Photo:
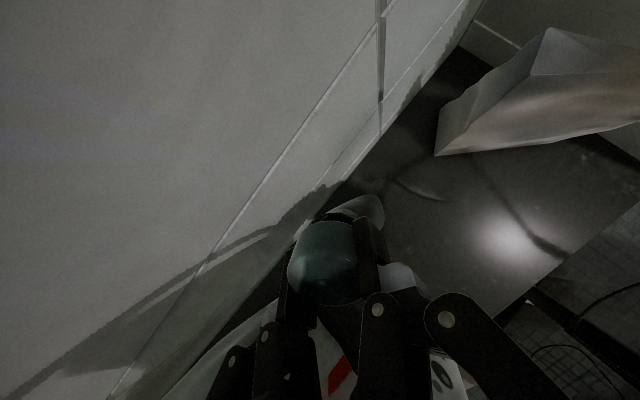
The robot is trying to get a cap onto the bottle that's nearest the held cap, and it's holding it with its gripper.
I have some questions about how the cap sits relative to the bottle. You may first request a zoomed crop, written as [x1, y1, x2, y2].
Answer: [300, 180, 410, 290]
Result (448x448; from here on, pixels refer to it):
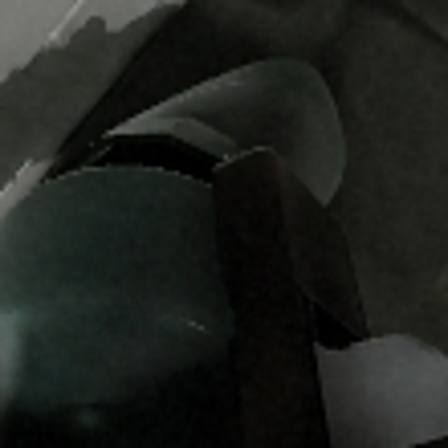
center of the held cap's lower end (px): (129, 270)
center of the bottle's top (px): (146, 249)
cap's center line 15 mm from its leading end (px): (113, 361)
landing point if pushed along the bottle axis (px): (144, 250)
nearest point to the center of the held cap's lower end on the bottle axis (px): (131, 268)
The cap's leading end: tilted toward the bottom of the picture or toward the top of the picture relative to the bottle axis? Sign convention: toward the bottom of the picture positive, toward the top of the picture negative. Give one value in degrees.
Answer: -27
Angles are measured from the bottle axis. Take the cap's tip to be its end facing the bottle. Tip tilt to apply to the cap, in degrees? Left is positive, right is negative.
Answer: -4°
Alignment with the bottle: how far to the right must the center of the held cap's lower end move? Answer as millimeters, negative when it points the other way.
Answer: 0.2
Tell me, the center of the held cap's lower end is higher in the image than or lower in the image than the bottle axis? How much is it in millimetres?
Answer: 0.2 mm lower
